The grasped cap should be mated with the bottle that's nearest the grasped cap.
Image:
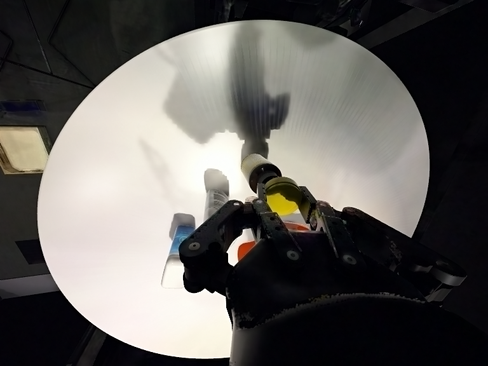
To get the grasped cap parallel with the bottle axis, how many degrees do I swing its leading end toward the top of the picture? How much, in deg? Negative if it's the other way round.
-9
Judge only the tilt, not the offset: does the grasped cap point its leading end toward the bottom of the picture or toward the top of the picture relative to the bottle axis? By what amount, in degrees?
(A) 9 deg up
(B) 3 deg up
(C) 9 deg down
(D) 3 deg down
A
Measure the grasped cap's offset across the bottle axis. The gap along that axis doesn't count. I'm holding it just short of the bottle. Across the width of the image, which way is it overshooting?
To the left.
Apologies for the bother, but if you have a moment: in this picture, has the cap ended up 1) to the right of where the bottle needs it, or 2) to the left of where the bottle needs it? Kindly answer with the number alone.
2
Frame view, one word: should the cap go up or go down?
down
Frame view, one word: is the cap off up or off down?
up
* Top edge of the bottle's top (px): (272, 175)
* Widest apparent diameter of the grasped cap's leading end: 38 px
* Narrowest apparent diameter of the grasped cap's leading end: 30 px
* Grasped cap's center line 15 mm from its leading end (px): (282, 201)
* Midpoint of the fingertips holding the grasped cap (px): (279, 192)
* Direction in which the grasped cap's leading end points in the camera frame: [0.04, -0.51, 0.86]
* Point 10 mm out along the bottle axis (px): (274, 190)
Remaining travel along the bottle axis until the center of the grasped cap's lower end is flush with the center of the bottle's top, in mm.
Unclear at this size: probably 18 to 39 mm. A closer look would settle it.
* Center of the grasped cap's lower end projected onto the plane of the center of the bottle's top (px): (269, 181)
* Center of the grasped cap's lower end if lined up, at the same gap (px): (282, 199)
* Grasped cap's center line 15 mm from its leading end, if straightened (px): (286, 199)
